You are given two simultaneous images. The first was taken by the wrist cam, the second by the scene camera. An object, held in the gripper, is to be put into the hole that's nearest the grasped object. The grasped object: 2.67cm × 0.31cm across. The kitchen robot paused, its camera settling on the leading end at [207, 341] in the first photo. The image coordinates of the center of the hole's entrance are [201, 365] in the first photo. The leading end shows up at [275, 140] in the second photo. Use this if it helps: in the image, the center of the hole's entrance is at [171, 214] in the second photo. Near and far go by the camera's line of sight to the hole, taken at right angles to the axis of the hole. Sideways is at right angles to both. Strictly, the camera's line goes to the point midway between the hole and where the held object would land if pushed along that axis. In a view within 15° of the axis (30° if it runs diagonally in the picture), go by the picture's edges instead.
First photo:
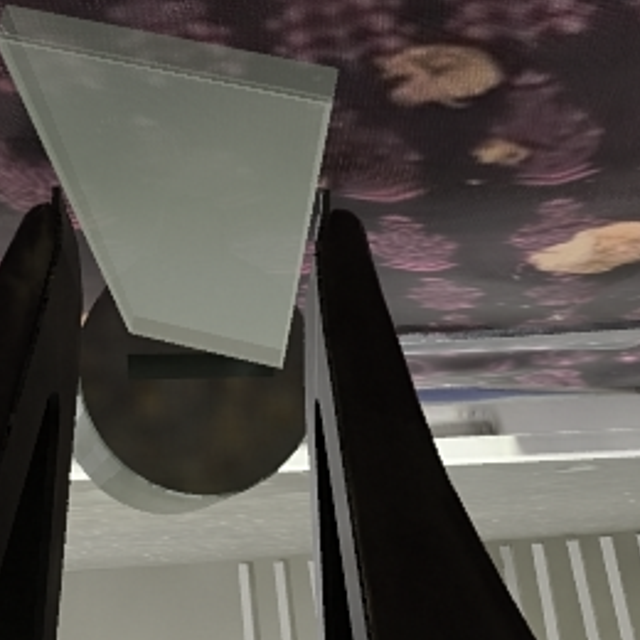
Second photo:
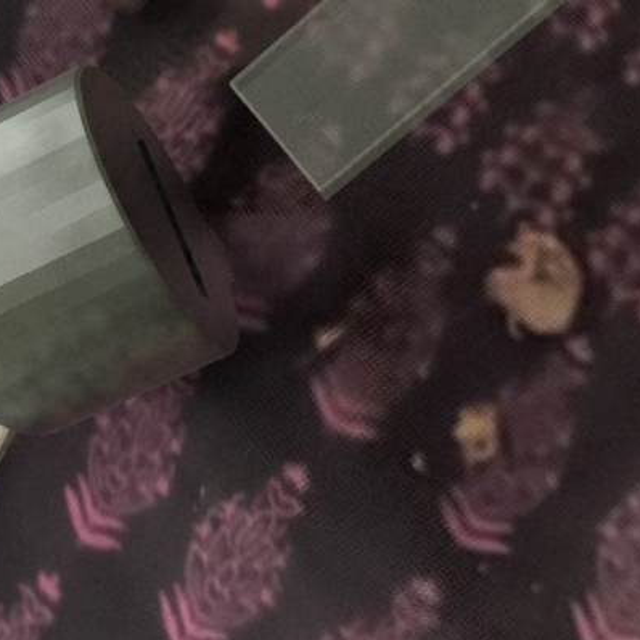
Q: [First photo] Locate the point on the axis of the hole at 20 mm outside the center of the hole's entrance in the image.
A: [227, 339]
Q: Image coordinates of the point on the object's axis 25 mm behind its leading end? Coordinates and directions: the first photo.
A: [201, 305]
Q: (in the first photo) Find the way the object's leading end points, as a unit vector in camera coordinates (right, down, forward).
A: [0.04, 0.42, 0.91]
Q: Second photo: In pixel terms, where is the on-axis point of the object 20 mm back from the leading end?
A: [377, 52]
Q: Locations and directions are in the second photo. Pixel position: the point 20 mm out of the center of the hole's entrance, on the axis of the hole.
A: [286, 159]
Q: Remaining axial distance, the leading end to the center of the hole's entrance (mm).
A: 19.6 mm
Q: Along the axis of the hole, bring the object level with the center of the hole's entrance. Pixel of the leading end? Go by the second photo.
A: [162, 194]
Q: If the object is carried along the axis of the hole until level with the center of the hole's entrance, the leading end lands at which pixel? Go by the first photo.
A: [183, 366]
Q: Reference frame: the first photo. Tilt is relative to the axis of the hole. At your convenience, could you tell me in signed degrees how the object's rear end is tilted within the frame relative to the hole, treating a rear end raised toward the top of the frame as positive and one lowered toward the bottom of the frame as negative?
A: -1.9°
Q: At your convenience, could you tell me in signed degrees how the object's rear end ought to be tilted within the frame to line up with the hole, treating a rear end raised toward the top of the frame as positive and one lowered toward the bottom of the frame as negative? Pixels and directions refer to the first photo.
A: +1.9°
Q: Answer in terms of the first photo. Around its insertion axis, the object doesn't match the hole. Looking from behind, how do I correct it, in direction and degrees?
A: Counter-clockwise by 17.1°
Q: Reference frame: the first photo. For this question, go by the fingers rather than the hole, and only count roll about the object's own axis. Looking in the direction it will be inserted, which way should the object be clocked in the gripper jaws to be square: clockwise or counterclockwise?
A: Counterclockwise
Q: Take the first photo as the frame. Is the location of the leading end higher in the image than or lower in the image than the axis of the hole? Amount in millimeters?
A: 0.4 mm lower
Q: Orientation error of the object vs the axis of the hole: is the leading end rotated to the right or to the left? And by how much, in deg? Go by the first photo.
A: 14.9 degrees right
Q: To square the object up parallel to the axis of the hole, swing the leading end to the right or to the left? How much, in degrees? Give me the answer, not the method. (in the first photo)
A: 14.9 degrees left
